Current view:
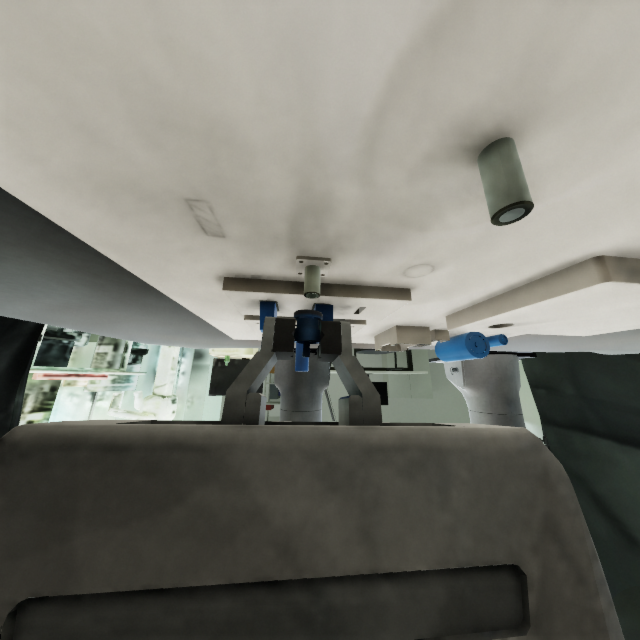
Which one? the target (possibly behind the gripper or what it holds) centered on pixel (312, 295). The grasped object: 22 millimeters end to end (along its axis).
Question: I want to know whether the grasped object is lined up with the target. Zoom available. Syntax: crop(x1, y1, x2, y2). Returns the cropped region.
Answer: crop(230, 280, 340, 390)
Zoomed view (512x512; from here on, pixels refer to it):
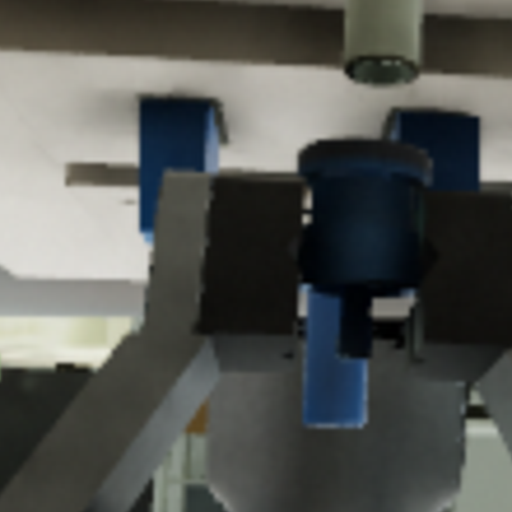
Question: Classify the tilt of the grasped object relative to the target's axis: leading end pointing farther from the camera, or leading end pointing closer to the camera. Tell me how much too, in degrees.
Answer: Closer, 2 degrees
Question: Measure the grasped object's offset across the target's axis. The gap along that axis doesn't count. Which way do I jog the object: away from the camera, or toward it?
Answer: toward
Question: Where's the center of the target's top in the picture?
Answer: (381, 74)
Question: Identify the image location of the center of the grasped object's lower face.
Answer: (364, 154)
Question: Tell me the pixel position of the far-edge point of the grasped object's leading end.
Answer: (364, 171)
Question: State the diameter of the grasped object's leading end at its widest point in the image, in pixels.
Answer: 133 px
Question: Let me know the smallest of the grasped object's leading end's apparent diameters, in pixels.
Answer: 35 px
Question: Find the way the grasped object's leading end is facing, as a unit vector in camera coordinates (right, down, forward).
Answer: [0.04, -0.97, 0.23]
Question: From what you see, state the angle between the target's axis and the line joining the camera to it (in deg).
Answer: 69 degrees
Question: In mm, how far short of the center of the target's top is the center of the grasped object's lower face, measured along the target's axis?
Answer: 8.0 mm
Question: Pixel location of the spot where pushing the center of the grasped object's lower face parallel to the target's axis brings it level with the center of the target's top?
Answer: (366, 86)
